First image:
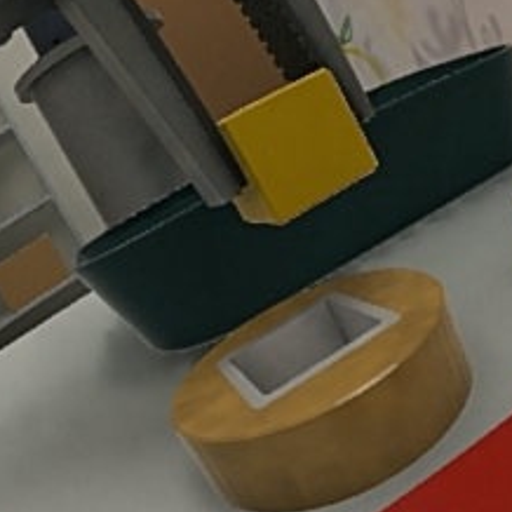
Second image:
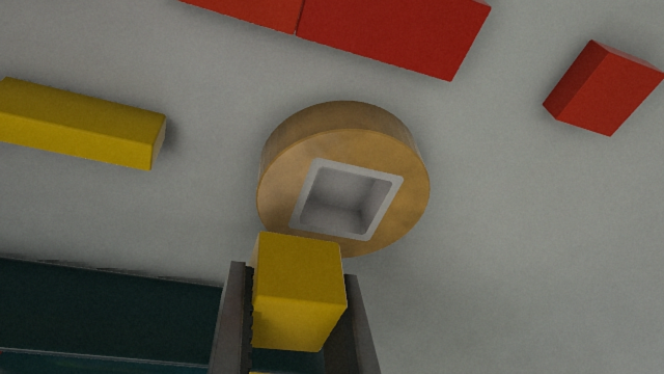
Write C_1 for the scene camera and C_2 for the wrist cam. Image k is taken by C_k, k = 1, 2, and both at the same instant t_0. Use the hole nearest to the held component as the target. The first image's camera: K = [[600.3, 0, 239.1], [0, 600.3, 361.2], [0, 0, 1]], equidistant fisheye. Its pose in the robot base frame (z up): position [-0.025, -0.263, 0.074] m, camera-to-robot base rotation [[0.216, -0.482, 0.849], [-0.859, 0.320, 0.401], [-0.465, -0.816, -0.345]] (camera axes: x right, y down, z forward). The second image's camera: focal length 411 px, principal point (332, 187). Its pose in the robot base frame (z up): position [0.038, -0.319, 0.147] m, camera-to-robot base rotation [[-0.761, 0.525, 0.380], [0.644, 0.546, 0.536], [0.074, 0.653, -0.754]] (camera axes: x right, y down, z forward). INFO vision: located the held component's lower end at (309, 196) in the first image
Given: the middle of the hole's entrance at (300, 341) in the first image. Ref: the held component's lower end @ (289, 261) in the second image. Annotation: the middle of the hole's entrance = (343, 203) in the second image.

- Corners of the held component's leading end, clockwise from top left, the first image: (245, 223), (331, 173), (382, 167), (280, 227)
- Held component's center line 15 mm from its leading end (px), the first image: (280, 144)
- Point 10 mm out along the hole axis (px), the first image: (281, 307)
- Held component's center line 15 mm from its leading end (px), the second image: (290, 296)
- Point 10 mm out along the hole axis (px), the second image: (346, 220)
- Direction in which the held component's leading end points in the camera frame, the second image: [-0.09, -0.66, 0.74]
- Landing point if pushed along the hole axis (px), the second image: (289, 208)
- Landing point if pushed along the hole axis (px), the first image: (355, 293)
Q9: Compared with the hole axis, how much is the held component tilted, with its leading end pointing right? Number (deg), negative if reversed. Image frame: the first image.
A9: +1
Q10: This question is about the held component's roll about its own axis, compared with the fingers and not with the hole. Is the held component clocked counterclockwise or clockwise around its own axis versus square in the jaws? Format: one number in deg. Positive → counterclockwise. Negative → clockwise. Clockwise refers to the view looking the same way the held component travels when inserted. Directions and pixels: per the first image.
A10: 0
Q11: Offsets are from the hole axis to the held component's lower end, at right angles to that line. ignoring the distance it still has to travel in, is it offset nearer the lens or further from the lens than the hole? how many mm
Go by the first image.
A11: further from the lens, 13.9 mm
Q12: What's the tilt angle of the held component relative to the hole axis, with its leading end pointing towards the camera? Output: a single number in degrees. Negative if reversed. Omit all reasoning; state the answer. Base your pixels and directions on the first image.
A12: 0
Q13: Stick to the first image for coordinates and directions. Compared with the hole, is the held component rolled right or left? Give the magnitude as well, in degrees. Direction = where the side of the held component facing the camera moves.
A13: 0°
